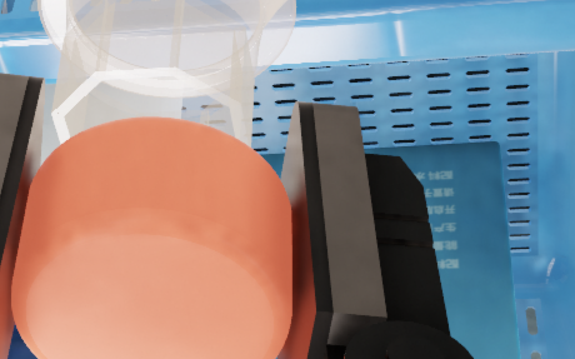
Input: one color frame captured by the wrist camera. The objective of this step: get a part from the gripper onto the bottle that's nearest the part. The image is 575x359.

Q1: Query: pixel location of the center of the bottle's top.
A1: (151, 135)
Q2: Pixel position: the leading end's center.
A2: (159, 208)
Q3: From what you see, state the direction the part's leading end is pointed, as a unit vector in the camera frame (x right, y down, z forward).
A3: [0.09, -0.65, 0.76]
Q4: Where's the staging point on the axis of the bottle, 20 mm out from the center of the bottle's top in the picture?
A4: (138, 272)
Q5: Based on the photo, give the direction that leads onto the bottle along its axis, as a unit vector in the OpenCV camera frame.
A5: [0.10, -0.73, 0.67]
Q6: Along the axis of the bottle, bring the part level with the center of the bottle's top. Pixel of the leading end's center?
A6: (167, 119)
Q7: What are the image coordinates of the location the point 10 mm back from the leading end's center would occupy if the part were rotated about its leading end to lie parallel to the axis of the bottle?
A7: (152, 281)
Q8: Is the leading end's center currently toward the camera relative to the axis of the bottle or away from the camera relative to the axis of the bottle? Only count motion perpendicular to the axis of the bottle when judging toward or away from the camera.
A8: toward
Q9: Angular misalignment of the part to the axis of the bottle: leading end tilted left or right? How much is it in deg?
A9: 0.0 deg
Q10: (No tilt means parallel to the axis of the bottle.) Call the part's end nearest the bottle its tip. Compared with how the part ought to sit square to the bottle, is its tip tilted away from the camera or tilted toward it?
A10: Away from the camera
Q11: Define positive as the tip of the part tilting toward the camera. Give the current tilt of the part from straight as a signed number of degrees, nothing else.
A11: -6.9
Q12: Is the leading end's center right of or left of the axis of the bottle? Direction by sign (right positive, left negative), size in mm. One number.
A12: 1.7
